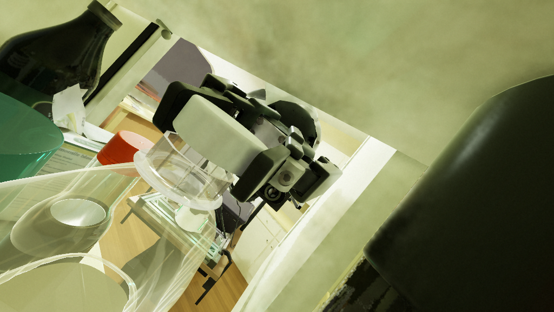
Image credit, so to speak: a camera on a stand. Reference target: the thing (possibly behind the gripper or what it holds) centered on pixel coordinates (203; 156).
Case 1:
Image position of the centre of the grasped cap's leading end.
[218, 148]
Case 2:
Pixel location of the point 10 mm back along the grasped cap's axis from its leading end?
[231, 131]
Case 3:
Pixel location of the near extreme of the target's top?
[194, 165]
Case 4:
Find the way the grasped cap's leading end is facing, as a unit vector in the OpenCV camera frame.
[-0.63, 0.77, 0.08]
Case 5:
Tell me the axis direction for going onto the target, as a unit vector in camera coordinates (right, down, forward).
[-0.65, 0.76, -0.03]
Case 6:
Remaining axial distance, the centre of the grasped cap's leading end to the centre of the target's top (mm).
6.6 mm
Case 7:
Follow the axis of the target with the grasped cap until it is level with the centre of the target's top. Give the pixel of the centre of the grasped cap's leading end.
[208, 159]
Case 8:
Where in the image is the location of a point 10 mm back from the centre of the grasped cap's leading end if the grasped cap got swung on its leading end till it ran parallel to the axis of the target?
[232, 131]
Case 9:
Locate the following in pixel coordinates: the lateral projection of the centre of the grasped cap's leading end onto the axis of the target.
[213, 145]
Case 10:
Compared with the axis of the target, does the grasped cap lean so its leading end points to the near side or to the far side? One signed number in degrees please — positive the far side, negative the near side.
6
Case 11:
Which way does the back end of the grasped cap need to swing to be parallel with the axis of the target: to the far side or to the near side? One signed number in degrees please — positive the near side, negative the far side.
-6
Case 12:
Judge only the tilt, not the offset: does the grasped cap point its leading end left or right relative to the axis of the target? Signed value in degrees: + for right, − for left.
3
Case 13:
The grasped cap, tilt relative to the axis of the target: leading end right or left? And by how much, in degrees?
right, 3°
